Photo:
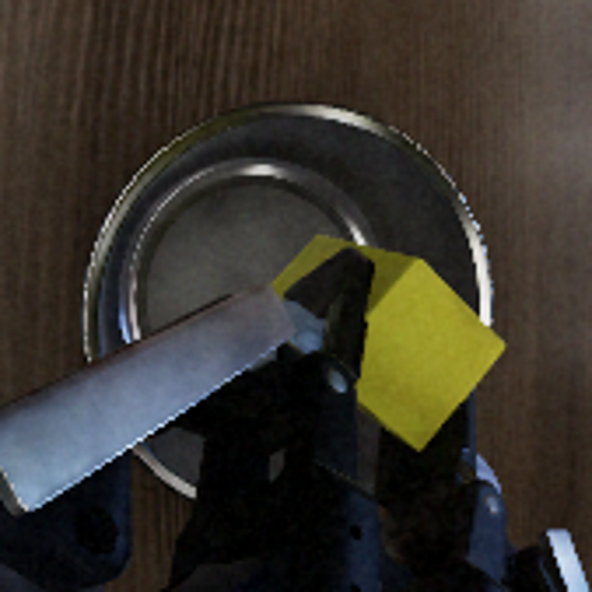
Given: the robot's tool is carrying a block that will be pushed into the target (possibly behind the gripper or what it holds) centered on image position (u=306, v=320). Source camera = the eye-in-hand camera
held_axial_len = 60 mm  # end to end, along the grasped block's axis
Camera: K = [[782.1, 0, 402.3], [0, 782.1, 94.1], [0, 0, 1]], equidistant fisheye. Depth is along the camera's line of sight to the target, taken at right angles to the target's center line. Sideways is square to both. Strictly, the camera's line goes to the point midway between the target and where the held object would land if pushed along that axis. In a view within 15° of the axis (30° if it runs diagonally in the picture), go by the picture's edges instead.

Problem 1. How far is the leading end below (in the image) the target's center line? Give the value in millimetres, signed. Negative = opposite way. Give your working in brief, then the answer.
Leading end at (319, 308), target at (306, 320)
Gap along the axis ≈ 1.8 mm
Pushed straight in, it lands at (316, 307)
Its miss has a component of 16.2 px toward the top of the picture
Scale that way ≈ 3.7 px/mm
Offset = 16.2 / 3.7 = 4.4 mm
=> -4.4

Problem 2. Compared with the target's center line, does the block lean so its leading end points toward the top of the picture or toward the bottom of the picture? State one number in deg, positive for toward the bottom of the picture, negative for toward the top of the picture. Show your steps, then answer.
Leading end at (319, 308)
50 mm back along its center line: (402, 346)
If it were straight, that would be at (404, 343)
The difference has a component of 4.1 px toward the bottom of the picture
At about 4.75 px/mm, that's 4.1 / 4.75 = 0.9 mm
Its tail end leans asin(0.9 / 50) = 1° that way, so its leading end points toward the top of the picture
=> -1
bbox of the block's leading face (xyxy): [244, 231, 389, 382]
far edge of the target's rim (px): (469, 389)
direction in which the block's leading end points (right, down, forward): [-0.44, 0.09, 0.89]
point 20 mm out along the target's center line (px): (334, 333)
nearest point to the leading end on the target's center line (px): (309, 321)
